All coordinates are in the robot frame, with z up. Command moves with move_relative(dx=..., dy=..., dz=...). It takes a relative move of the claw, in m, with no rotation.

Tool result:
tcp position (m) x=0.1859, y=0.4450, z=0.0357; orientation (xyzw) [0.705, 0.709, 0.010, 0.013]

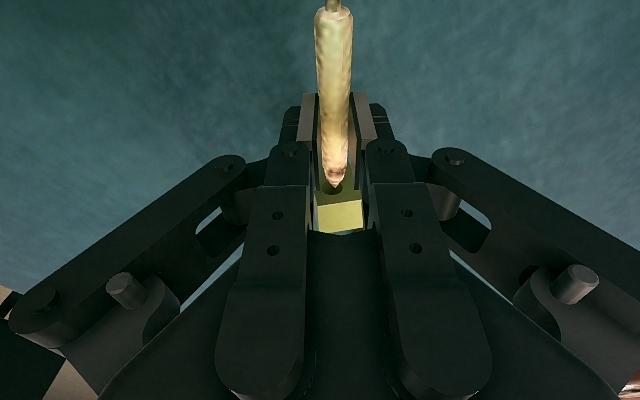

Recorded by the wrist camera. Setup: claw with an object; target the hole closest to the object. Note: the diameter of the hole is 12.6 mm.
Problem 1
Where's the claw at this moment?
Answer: x=0.1859, y=0.4450, z=0.0357
